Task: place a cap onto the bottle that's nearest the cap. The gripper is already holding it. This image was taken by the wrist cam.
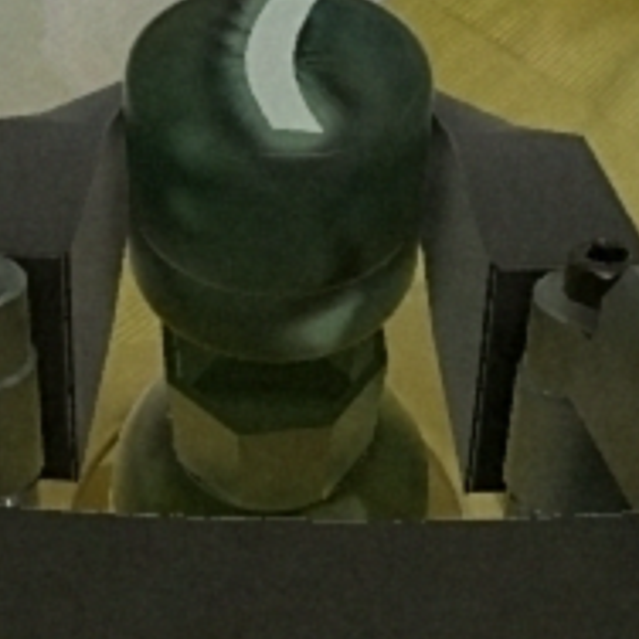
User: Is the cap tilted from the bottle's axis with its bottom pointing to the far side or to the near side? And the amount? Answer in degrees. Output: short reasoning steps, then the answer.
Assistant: If it were straight, the cap would be seen about 29° from end-on
It's seen about 44° from end-on
Its upper end leans 44 - 29 = 15° to the far side, so its bottom points to the near side
So: 15° to the near side
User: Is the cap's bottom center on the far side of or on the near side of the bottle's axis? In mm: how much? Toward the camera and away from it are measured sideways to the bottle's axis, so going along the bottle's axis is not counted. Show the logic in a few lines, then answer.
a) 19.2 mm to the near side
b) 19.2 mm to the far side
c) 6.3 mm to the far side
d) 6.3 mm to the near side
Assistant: Bottom at (272, 262), bottle at (272, 330)
Gap along the axis ≈ 4.4 mm
Pushed straight on, it lands at (272, 280)
Its miss has a component of 49.2 px to the far side
Scale that way ≈ 7.81 px/mm
Offset = 49.2 / 7.81 = 6.3 mm
So: c
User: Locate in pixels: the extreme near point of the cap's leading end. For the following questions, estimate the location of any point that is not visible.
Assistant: (271, 369)
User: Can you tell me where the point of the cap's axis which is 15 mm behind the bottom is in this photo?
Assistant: (276, 161)
